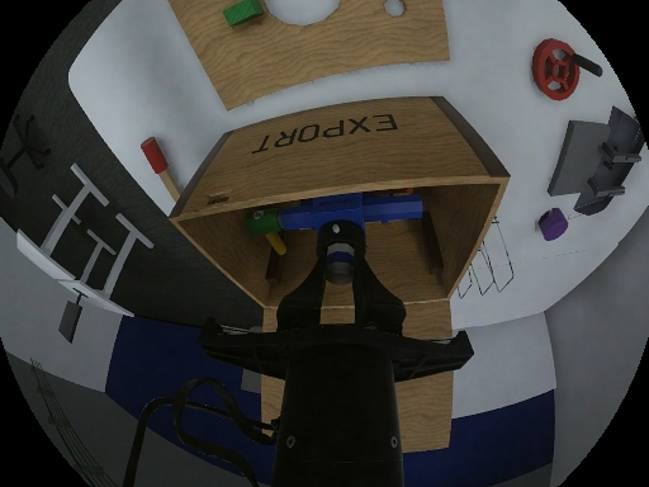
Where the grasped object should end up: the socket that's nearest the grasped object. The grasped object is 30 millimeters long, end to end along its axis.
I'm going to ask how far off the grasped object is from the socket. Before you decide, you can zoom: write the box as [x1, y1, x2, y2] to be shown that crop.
[270, 170, 400, 300]
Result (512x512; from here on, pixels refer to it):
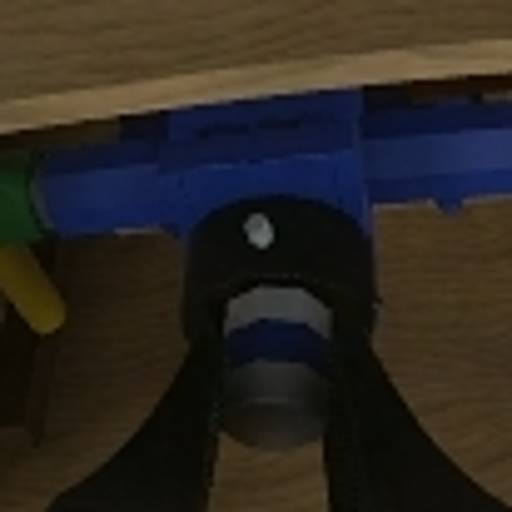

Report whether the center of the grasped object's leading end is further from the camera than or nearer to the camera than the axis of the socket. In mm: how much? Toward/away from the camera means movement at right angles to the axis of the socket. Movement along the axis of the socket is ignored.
nearer, 11 mm

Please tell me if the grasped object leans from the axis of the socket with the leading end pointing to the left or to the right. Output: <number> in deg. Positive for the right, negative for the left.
0

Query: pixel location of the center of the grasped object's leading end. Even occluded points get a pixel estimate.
(277,310)

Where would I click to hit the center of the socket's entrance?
(277,333)

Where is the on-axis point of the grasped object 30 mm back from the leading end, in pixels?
(273,431)

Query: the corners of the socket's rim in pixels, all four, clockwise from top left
(203,300), (330,290), (345,362), (231,370)

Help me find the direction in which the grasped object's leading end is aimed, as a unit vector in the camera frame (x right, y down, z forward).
[0.06, -0.81, 0.59]

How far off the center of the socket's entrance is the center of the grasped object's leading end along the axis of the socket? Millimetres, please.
1 mm

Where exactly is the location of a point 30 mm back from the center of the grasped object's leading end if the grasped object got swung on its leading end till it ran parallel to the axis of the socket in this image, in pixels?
(273,432)

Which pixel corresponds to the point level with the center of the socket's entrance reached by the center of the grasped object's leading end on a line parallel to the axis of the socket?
(277,307)
